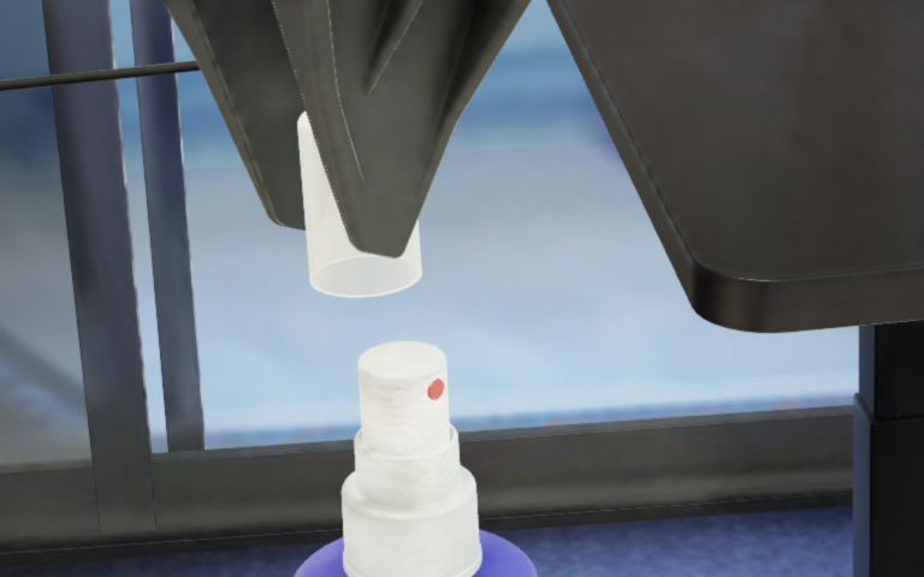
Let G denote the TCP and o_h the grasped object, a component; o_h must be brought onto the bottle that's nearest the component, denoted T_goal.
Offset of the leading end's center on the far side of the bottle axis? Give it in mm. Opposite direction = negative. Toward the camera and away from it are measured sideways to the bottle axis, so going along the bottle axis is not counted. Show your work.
Leading end at (365, 276), bottle at (401, 357)
Gap along the axis ≈ 13.6 mm
Pushed straight on, it lands at (370, 339)
Its miss has a component of 19.9 px away from the camera
Scale that way ≈ 2.04 px/mm
Offset = 19.9 / 2.04 = 9.8 mm
So: 9.8
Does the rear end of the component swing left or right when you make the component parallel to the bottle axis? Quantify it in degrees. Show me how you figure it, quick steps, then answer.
Leading end at (365, 276)
10 mm back along its center line: (362, 228)
If it were straight, that would be at (362, 228)
The difference has a component of 0.5 px left
At about 5.12 px/mm, that's 0.5 / 5.12 = 0.1 mm
Its rear end leans asin(0.1 / 10) = 1° that way, so its leading end points right
So: Right, 1°
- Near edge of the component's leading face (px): (366, 297)
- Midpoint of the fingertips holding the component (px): (335, 240)
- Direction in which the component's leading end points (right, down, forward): [0.06, 0.92, 0.38]
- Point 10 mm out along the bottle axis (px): (398, 310)
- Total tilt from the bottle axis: 1°
